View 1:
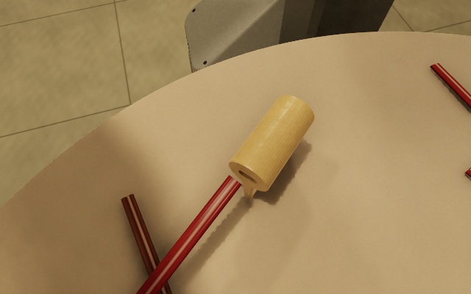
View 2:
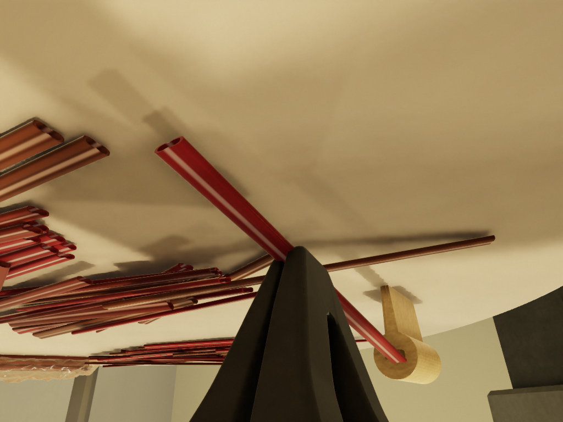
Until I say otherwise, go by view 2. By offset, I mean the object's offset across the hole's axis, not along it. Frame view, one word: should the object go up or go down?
up
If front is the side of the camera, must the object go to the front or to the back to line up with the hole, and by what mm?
To the back, 3.4 mm.
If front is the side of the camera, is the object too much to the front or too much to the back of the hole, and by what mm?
Too much to the front, 3.4 mm.
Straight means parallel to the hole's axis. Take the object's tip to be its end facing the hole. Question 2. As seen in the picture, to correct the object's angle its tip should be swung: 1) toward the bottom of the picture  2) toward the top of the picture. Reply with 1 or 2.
2
